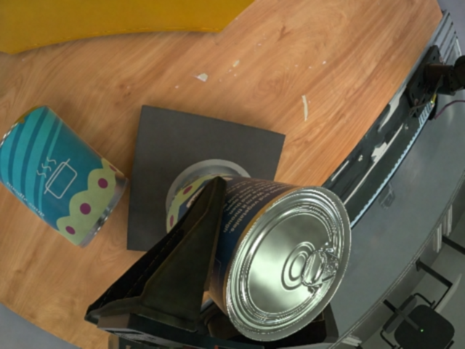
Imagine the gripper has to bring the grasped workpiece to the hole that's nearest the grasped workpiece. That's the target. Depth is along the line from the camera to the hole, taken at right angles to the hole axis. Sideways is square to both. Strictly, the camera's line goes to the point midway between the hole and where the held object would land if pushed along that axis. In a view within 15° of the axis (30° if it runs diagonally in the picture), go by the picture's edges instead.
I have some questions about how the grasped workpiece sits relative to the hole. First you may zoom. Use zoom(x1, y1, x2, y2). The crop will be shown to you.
zoom(90, 89, 350, 349)
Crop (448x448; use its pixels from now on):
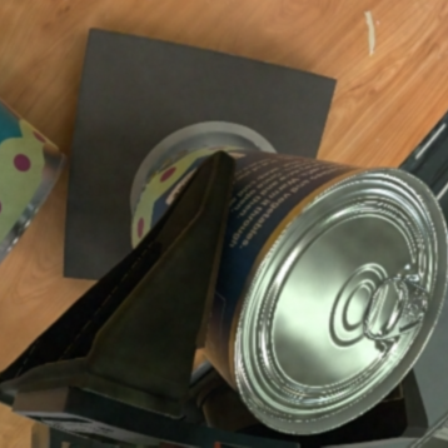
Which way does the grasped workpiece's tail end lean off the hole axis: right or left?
right
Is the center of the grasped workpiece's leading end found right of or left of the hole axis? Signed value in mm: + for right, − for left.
-7.5
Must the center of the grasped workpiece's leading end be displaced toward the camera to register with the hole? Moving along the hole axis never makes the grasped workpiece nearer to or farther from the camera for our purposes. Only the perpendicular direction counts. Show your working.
Leading end at (210, 226), hole at (211, 200)
Gap along the axis ≈ 36.9 mm
Pushed straight in, it lands at (195, 196)
Its miss has a component of 10.8 px toward the camera
Scale that way ≈ 1.48 px/mm
Offset = 10.8 / 1.48 = 7.3 mm
Answer: no
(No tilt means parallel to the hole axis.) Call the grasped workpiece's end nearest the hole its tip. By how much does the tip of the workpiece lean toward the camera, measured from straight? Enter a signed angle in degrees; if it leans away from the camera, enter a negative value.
-7°
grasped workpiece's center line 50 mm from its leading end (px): (260, 255)
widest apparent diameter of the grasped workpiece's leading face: 160 px
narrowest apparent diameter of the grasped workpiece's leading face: 142 px
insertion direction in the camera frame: [-0.31, -0.30, 0.90]
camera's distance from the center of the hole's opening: 24.5 cm
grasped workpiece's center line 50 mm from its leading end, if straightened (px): (240, 282)
